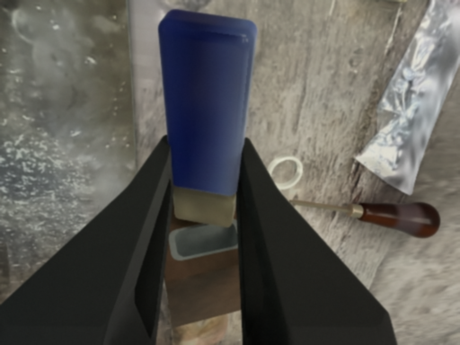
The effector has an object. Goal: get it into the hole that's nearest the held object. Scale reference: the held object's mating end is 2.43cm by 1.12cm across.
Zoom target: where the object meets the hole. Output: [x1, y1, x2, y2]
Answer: [90, 30, 370, 310]
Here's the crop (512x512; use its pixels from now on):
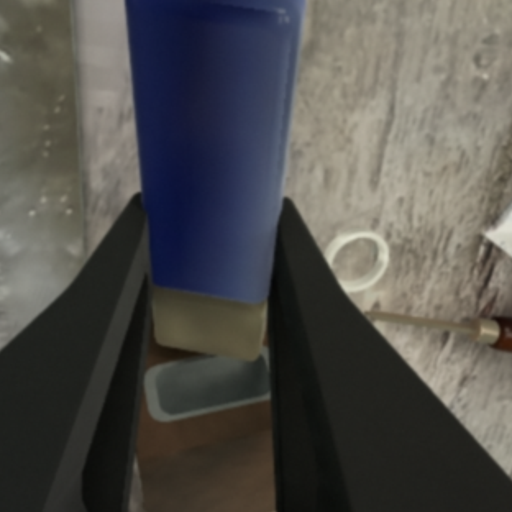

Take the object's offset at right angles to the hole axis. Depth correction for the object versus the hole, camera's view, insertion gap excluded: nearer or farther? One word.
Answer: nearer

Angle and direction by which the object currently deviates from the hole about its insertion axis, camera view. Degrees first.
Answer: 25° clockwise

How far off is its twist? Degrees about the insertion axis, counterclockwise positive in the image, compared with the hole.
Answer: -25

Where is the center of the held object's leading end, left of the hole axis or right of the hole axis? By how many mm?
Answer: 0.9 mm left

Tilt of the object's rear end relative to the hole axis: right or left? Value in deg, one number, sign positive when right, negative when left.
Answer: 1

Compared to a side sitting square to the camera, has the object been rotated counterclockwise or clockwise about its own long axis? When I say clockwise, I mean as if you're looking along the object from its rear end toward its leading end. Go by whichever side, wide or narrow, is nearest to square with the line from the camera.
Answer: Clockwise

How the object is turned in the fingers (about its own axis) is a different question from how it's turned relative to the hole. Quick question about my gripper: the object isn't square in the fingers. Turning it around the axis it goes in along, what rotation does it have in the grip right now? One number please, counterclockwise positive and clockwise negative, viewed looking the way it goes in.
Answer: -10°

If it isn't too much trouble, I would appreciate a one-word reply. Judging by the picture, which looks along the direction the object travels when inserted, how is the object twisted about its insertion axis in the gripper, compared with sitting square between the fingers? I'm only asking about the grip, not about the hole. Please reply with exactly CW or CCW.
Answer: CW

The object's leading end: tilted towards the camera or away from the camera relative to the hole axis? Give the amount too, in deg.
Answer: 1° towards

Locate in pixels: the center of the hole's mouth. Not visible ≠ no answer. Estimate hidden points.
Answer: (213, 381)

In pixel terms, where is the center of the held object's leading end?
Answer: (211, 337)

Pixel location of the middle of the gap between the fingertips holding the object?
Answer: (213, 217)

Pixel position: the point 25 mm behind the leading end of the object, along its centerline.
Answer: (214, 260)

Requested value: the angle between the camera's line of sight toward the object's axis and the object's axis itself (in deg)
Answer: 37

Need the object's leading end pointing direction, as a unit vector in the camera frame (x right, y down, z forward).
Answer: [-0.07, 0.69, 0.72]

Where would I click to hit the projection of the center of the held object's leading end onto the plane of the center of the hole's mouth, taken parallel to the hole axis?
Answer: (210, 351)
